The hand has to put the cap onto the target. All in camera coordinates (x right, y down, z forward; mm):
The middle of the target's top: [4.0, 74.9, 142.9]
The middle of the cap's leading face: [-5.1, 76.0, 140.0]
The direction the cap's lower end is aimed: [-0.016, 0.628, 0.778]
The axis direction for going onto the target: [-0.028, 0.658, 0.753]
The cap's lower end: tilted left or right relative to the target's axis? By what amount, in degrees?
Right, 1°
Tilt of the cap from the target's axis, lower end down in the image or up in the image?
Up
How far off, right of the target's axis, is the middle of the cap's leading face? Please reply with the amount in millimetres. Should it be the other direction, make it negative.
-9.2
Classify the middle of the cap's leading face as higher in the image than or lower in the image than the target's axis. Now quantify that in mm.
Lower, 2.7 mm
